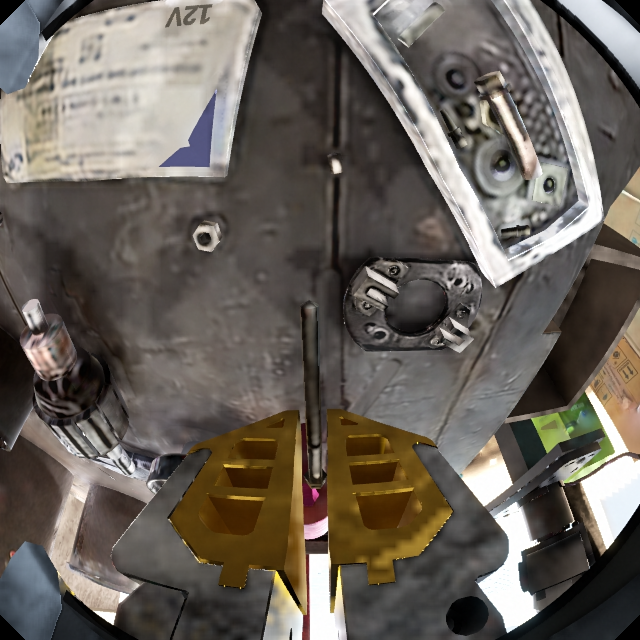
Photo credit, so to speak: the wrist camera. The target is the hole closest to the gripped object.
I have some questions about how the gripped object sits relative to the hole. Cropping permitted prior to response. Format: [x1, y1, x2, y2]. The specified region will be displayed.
[280, 420, 380, 520]
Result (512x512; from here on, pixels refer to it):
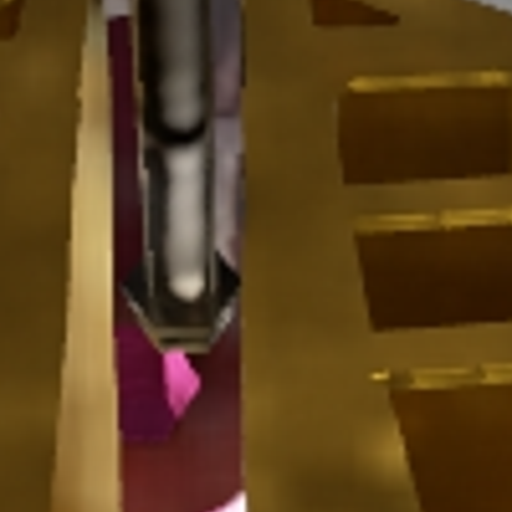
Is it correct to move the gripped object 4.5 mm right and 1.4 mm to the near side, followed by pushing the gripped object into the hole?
Not yet. That move goes the wrong way. Swing the gripped object's rear end 16° to the near side, pivoting on its leading end. Move the gripped object 4.5 mm left and 1.4 mm to the near side. Then guide it straight in.
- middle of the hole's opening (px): (128, 382)
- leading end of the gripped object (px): (183, 320)
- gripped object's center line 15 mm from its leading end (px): (178, 190)
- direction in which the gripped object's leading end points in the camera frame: [0.02, 0.93, 0.37]
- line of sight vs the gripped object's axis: 37°
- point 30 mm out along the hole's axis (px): (112, 236)
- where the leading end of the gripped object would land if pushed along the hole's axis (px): (184, 363)
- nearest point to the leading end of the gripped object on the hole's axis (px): (123, 340)
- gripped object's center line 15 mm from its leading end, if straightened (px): (183, 242)
